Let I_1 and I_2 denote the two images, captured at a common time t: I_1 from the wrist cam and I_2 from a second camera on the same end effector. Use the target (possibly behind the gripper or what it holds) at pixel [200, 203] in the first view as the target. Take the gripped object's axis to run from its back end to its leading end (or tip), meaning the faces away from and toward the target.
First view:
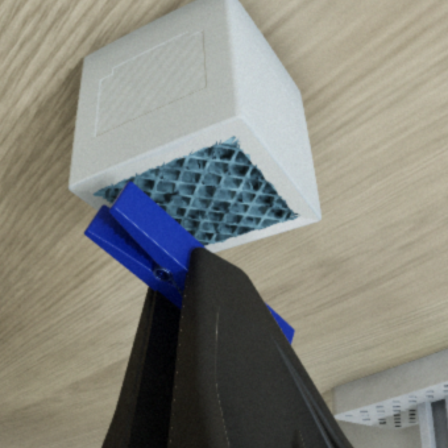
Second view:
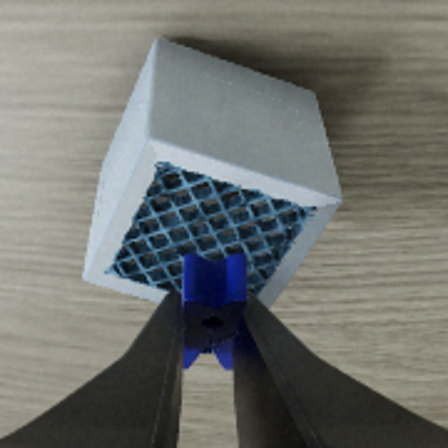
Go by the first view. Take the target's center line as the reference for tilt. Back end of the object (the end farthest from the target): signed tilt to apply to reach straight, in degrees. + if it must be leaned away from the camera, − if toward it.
16°
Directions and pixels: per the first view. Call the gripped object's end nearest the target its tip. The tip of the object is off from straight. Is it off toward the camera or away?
away
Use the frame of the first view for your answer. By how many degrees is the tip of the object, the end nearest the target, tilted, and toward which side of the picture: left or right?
18° to the right
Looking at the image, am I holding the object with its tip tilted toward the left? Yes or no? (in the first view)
No
